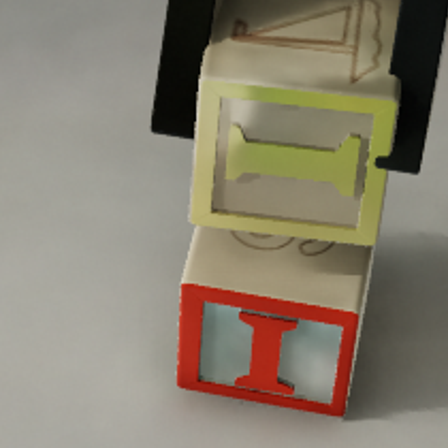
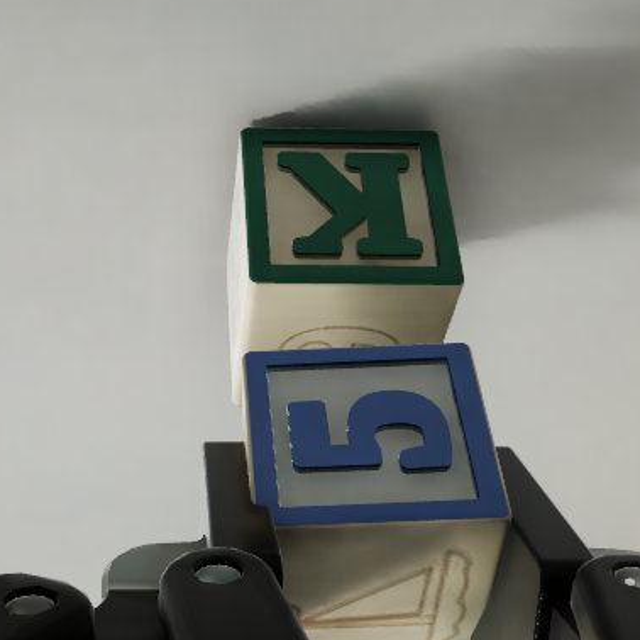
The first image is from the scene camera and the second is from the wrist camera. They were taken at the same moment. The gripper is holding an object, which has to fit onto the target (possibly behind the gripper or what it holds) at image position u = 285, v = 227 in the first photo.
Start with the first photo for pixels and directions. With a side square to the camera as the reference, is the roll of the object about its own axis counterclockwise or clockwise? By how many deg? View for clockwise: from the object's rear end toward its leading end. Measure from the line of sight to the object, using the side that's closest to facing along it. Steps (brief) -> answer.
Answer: Across its leading end, its midline runs from x=198, y=164 to x=381, y=185
Square to the camera, that would run from x=198, y=164 to x=381, y=185
So it's rolled about 0°
So: 0°
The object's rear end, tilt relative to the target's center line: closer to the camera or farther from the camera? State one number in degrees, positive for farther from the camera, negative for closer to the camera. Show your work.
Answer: If it were straight, the object would be seen about 42° from end-on
It's seen about 51° from end-on
Its rear end leans 51 - 42 = 9° farther from the camera, so its leading end points closer to the camera
So: +9
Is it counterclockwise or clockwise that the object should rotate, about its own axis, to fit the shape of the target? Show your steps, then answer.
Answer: Across its leading end, its midline runs from x=198, y=164 to x=381, y=185
Matched to the target, that would run from x=199, y=160 to x=381, y=190
So it's rolled about 4° counterclockwise
So: clockwise
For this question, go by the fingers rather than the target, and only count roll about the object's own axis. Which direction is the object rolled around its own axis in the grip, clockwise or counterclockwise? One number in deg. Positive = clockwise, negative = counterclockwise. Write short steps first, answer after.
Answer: Across its leading end, its midline runs from x=198, y=164 to x=381, y=185
Square in the fingers, that would run from x=199, y=160 to x=381, y=190
So it's rolled about 4° counterclockwise
So: -4
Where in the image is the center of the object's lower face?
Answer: x=289, y=175
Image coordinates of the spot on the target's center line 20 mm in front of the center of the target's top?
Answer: x=293, y=146
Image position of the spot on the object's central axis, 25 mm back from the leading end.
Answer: x=304, y=50
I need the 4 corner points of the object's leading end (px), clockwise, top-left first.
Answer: x=208, y=106, x=385, y=127, x=377, y=248, x=187, y=226
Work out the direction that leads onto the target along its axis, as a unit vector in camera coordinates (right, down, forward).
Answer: [-0.01, 0.65, 0.76]
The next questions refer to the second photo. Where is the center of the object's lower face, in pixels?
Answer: x=348, y=424
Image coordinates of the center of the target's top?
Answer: x=341, y=350
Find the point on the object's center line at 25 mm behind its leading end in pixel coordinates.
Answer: x=370, y=572
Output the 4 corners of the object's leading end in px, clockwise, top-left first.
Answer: x=241, y=349, x=470, y=339, x=443, y=490, x=242, y=498
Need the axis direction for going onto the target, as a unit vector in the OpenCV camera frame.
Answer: [-0.01, -0.83, 0.55]
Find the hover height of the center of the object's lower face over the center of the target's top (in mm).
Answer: 12.8 mm
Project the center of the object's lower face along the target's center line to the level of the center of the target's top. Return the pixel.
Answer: x=340, y=349
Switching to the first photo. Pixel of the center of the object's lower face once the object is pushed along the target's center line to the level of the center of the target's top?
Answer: x=284, y=226
